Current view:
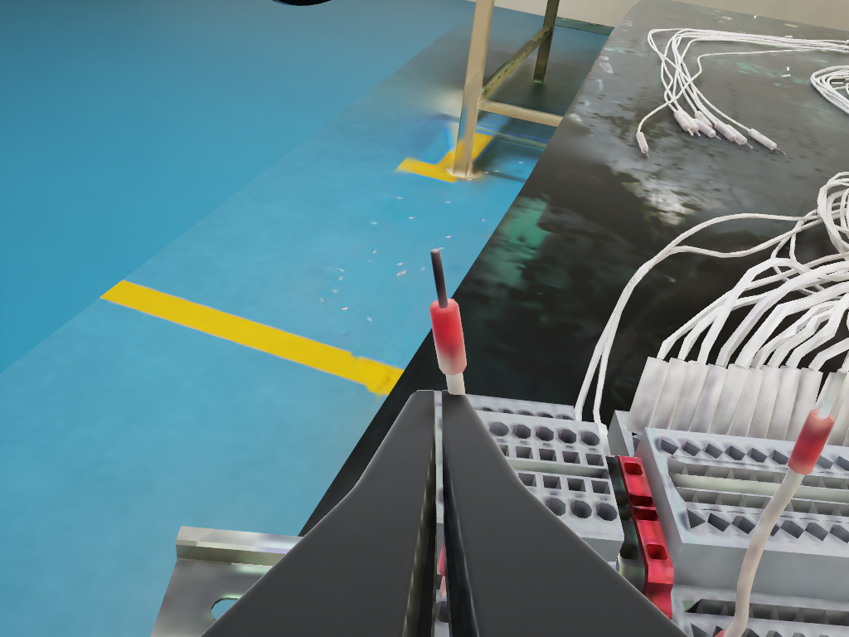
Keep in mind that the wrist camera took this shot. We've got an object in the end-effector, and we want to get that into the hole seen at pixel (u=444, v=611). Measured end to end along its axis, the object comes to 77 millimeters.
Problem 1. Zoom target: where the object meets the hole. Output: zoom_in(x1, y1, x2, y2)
zoom_in(380, 467, 550, 637)
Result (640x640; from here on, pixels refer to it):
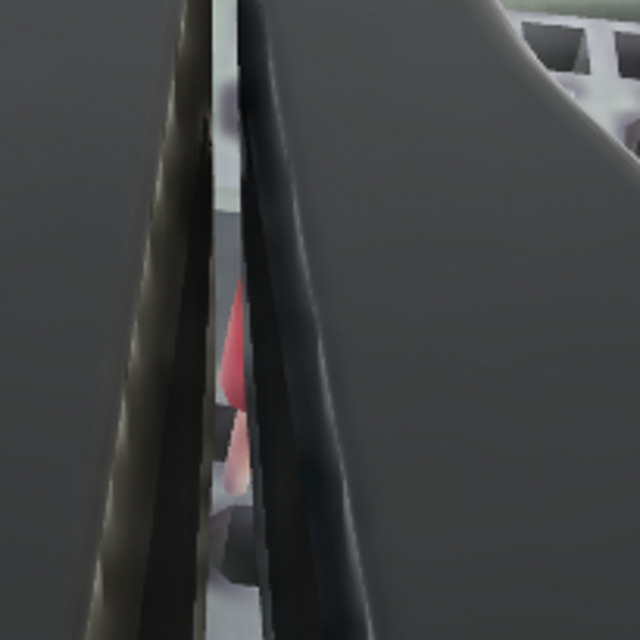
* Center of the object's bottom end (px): [237, 485]
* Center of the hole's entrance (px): [244, 545]
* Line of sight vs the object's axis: 32 deg
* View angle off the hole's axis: 36 deg
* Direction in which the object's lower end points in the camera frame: [0.04, 0.79, 0.61]
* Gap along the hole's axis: 1.5 mm
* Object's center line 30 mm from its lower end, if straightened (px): [319, 56]
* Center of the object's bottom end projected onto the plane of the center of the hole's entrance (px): [233, 504]
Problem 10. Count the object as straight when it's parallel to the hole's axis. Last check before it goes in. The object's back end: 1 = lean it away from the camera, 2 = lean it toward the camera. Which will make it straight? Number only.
1
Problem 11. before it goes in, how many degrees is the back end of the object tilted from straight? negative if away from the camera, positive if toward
+6°
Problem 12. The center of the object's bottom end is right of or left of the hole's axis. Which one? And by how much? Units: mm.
Left, 0.9 mm
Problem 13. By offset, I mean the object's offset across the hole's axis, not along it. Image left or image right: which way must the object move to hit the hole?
Image right
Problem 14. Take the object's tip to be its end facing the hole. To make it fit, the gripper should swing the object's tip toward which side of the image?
Left
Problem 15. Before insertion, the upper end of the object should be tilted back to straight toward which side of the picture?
Right
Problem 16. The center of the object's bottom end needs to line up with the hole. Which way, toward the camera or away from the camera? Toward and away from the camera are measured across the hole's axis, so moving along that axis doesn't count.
Toward
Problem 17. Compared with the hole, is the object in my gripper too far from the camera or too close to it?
It's too far from the camera.
